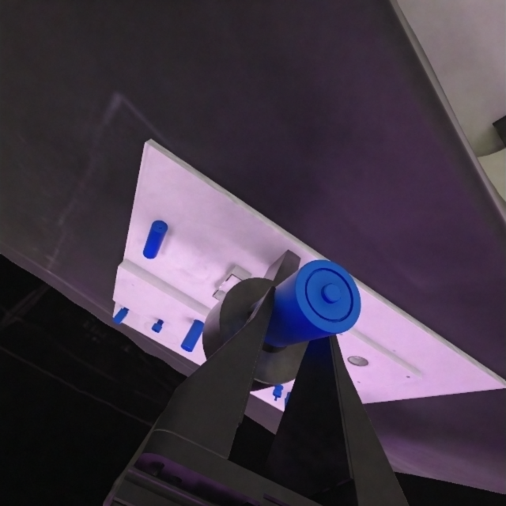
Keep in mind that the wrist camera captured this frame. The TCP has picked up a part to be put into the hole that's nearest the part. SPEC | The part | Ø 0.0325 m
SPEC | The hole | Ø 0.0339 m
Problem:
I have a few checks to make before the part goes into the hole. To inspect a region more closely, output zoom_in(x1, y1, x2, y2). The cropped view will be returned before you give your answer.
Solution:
zoom_in(220, 230, 390, 400)
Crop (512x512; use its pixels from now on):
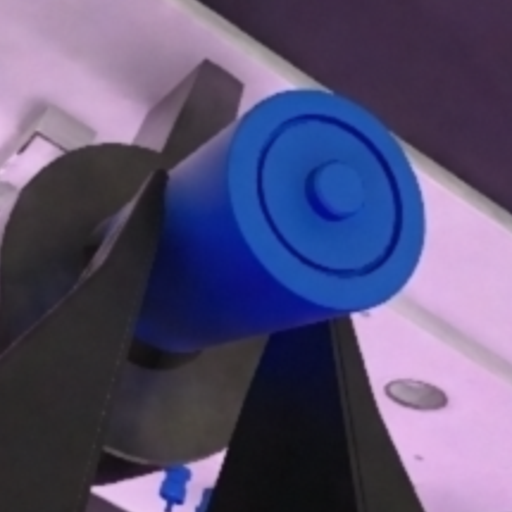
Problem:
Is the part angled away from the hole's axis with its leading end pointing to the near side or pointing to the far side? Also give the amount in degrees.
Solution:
12.6° to the far side
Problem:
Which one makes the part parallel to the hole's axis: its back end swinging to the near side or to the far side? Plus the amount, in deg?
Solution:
12.6° to the far side
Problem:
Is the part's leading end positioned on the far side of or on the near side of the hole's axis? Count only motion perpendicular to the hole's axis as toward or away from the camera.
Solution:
Far side
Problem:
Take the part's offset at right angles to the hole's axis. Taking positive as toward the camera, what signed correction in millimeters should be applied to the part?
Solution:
+2 mm
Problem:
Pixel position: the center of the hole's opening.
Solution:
[150, 286]
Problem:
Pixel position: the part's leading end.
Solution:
[173, 268]
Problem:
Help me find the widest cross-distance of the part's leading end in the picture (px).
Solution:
164
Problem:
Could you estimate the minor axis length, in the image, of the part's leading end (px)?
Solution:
142
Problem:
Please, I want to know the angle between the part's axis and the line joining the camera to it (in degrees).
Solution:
25.6
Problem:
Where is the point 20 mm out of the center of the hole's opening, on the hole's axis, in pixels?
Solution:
[202, 254]
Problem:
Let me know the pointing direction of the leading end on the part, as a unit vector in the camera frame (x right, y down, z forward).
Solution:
[-0.31, 0.41, 0.86]
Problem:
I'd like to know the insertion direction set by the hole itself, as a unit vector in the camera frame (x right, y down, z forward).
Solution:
[-0.46, 0.51, 0.73]
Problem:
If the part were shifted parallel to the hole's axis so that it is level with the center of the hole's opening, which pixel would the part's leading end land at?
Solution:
[154, 280]
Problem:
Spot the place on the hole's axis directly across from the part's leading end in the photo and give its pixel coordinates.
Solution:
[169, 274]
